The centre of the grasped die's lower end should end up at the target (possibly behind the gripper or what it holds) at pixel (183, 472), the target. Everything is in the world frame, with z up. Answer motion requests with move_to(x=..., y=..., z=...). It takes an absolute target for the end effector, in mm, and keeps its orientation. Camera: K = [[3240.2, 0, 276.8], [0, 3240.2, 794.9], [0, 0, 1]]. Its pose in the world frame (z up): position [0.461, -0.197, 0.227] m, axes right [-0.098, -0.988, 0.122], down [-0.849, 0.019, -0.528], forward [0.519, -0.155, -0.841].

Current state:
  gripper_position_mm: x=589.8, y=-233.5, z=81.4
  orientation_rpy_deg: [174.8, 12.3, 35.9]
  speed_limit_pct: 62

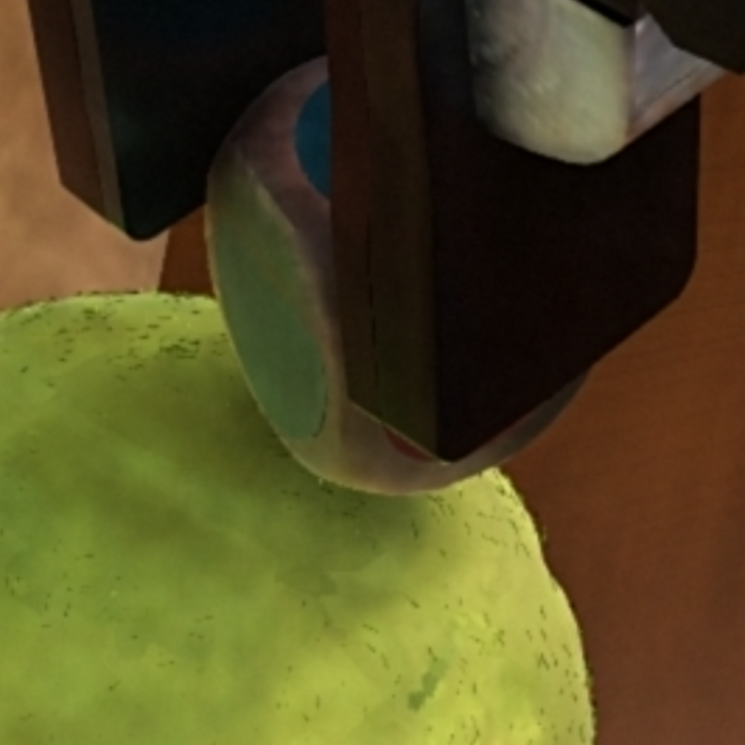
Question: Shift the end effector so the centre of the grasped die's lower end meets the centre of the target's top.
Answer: move_to(x=587.0, y=-220.2, z=75.8)
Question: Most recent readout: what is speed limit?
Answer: 62%
